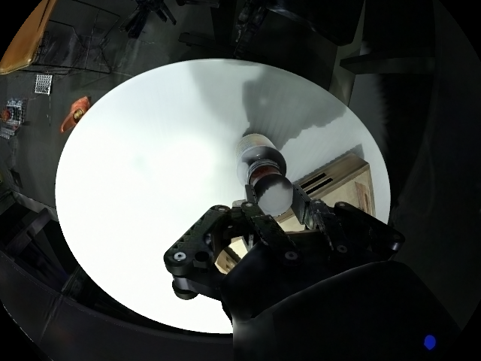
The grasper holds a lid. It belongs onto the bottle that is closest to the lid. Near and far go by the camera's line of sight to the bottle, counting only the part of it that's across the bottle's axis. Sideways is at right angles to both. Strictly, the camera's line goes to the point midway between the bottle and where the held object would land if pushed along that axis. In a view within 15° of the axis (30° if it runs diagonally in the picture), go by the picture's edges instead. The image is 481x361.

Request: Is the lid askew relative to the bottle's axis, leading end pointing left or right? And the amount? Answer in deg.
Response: left, 6.7 degrees
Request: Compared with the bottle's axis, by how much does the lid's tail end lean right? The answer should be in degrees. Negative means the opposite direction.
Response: +6.7
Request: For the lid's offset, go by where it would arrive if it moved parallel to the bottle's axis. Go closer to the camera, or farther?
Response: Closer.
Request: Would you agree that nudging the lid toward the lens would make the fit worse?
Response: No
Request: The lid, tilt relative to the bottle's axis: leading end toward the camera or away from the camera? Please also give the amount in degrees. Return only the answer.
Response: away, 16.0 degrees
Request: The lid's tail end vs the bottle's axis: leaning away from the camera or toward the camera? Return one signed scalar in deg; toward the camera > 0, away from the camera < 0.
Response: +16.0
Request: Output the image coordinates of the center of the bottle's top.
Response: (266, 181)
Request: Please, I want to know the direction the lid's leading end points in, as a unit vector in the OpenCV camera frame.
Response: [-0.05, -0.15, 0.99]
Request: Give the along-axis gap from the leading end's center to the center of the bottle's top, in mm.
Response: 9.6 mm
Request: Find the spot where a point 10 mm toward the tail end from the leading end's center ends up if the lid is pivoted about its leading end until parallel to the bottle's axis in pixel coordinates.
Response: (273, 198)
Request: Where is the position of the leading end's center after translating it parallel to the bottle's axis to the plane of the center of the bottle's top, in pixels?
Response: (268, 188)
